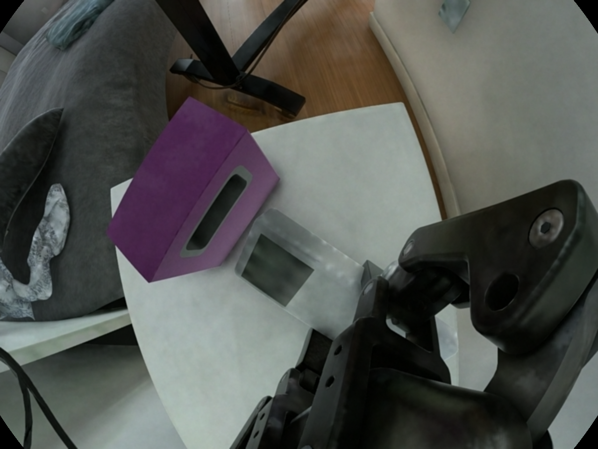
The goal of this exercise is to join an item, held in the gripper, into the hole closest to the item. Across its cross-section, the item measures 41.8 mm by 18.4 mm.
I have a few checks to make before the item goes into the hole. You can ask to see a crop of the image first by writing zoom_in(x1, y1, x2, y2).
zoom_in(150, 60, 440, 350)
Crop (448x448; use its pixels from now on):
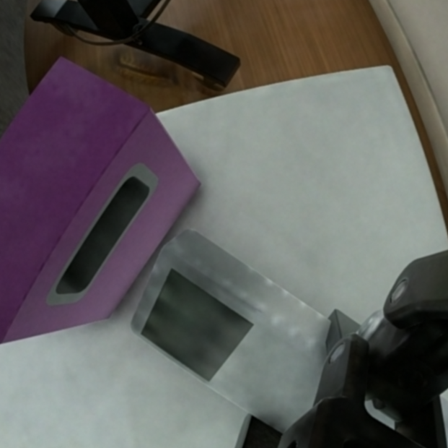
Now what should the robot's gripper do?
Roll the item 33° clockwise, as seen from its tail end. Then slide it straight in.
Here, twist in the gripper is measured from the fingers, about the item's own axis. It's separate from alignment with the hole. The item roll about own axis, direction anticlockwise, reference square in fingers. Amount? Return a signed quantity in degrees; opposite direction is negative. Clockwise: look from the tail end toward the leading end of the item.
20
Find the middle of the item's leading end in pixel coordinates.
(154, 279)
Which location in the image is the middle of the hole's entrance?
(103, 238)
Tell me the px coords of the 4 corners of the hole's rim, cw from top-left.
(130, 172), (152, 189), (83, 292), (51, 294)
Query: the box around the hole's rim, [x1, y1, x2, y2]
[51, 172, 152, 294]
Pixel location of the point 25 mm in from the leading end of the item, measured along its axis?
(216, 322)
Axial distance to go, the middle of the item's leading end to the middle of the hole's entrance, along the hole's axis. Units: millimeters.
23.2 mm
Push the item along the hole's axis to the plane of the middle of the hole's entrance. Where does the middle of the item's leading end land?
(102, 239)
